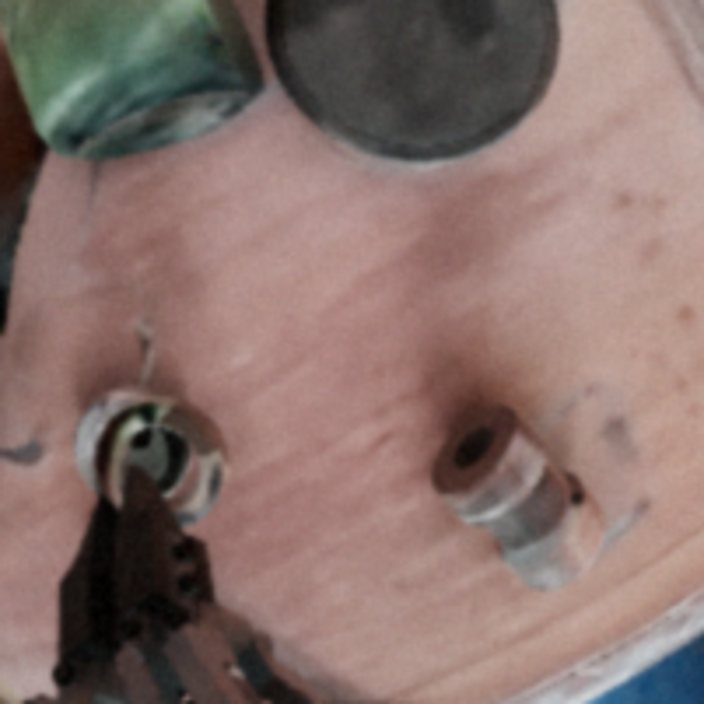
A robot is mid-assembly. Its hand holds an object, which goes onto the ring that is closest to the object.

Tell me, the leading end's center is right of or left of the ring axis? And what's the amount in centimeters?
1.40 cm right
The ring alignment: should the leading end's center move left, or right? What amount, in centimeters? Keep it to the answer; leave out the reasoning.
1.40 cm left
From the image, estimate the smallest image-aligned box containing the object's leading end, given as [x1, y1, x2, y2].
[107, 395, 229, 518]
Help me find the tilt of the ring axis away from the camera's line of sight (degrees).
28.7
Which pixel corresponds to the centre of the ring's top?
[128, 453]
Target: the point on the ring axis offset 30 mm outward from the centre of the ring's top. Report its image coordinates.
[92, 493]
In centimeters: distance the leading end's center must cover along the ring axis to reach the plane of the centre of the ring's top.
0.55 cm
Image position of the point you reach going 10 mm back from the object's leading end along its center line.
[156, 468]
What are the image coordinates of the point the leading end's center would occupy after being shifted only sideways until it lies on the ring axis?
[122, 460]
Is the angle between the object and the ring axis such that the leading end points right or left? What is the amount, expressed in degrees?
0.9° right
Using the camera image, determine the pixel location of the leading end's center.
[166, 458]
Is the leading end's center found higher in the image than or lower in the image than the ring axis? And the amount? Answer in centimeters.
0.21 cm higher
